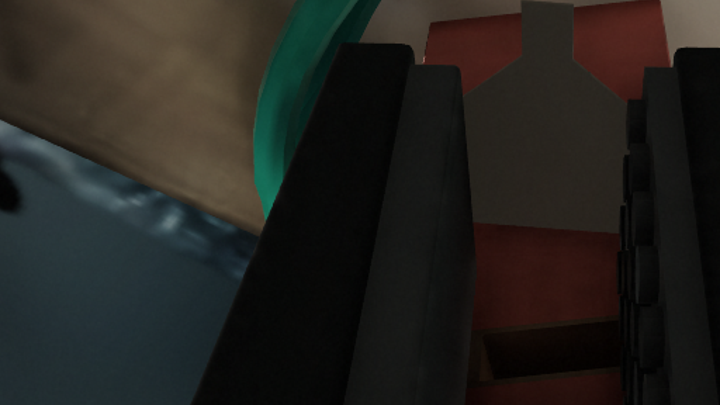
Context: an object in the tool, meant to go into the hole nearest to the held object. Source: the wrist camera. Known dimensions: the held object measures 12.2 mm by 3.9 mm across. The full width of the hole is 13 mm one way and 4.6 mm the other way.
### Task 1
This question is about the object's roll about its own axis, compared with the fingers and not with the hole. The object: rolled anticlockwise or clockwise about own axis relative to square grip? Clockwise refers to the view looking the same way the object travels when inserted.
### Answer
Clockwise
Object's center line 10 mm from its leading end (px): (544, 135)

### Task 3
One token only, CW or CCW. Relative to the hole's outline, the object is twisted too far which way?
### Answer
CW

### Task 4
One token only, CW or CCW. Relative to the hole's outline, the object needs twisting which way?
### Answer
CCW
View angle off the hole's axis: 40°
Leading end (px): (545, 244)

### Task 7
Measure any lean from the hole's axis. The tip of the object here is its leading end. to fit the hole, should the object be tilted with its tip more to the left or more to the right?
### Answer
right

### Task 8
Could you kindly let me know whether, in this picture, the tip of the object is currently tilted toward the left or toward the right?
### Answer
The tip is tilted toward the left.
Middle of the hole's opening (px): (562, 348)
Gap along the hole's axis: 11.6 mm
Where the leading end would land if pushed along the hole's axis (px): (566, 347)

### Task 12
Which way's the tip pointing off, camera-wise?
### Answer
Away from the camera.

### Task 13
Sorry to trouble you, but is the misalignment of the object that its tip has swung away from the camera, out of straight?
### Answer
Yes
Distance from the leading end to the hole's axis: 0.3 mm
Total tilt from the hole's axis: 8°
